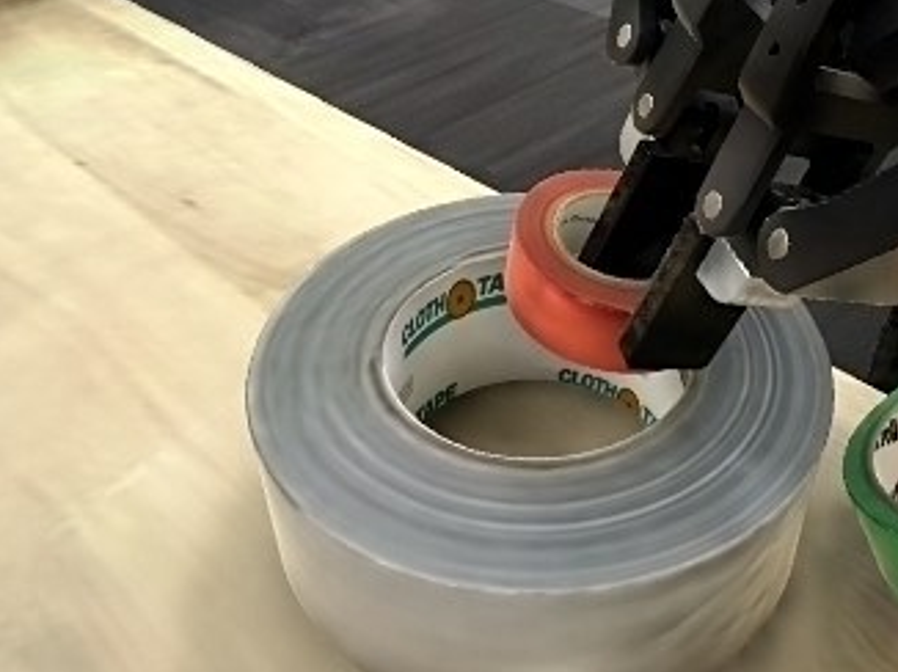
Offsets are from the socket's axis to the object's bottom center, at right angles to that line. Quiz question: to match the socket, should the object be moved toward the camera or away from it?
Toward it
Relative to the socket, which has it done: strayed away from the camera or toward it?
away
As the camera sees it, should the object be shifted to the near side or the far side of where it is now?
the near side
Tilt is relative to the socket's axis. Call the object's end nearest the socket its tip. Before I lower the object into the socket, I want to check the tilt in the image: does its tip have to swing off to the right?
Yes
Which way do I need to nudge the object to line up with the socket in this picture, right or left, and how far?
Left, 17.2 mm
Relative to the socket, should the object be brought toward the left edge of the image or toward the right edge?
It should be brought toward the left edge.
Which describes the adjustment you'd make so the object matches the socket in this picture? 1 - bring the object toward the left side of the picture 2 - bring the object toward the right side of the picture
1
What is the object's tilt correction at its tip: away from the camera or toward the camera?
The tip needs 4° toward the camera.
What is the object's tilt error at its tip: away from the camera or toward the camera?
The tip is off by 4° away from the camera.
